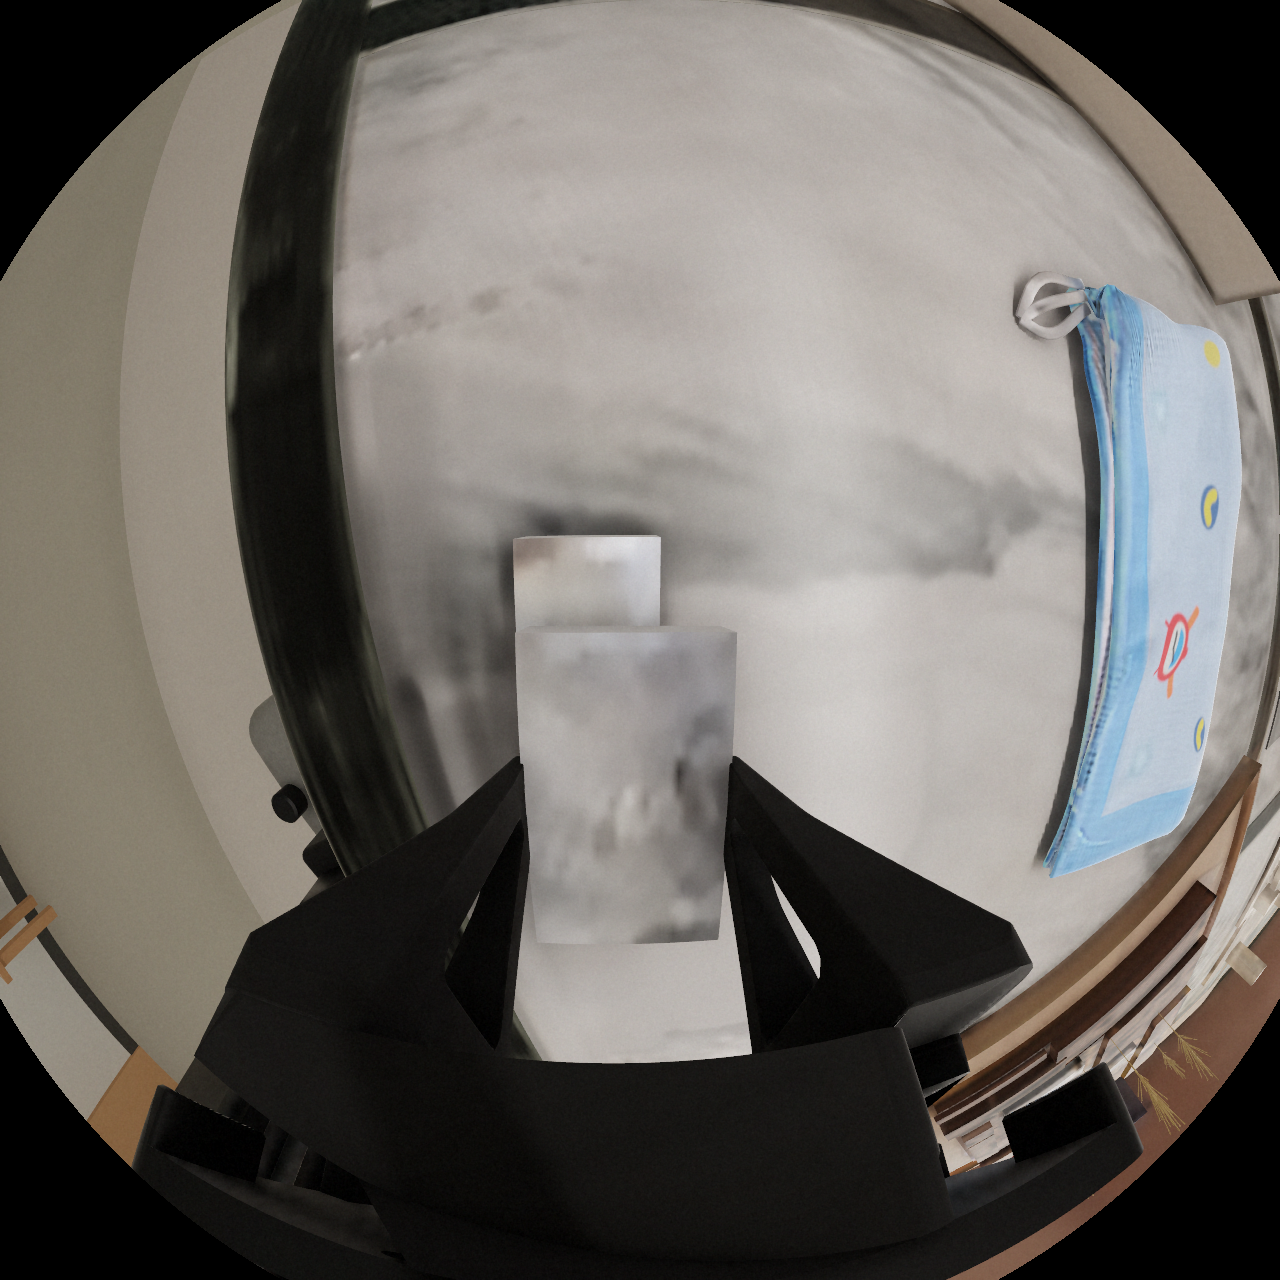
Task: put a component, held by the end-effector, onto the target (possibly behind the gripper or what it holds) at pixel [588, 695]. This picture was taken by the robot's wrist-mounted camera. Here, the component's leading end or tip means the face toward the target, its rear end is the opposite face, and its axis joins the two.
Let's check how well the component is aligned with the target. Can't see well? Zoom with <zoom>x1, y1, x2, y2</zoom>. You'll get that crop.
<zoom>370, 380, 1070, 1080</zoom>
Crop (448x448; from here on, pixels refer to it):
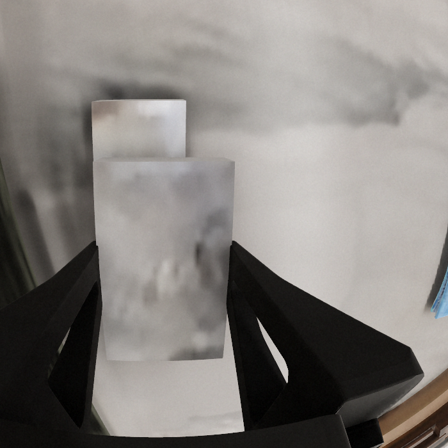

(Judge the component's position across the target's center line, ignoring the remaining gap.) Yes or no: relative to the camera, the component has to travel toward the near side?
Yes

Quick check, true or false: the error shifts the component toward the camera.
False

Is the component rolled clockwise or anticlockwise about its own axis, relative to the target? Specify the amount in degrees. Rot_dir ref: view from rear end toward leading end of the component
0 degrees

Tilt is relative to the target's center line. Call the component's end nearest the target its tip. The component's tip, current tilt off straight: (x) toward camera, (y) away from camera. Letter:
y

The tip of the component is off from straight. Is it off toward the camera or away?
away
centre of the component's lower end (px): (163, 256)
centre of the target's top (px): (139, 202)
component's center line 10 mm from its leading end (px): (164, 266)
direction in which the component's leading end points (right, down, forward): [-0.04, -0.11, 0.99]
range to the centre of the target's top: 12.6 cm
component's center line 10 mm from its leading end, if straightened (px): (163, 269)
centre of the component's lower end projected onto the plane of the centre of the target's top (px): (163, 247)
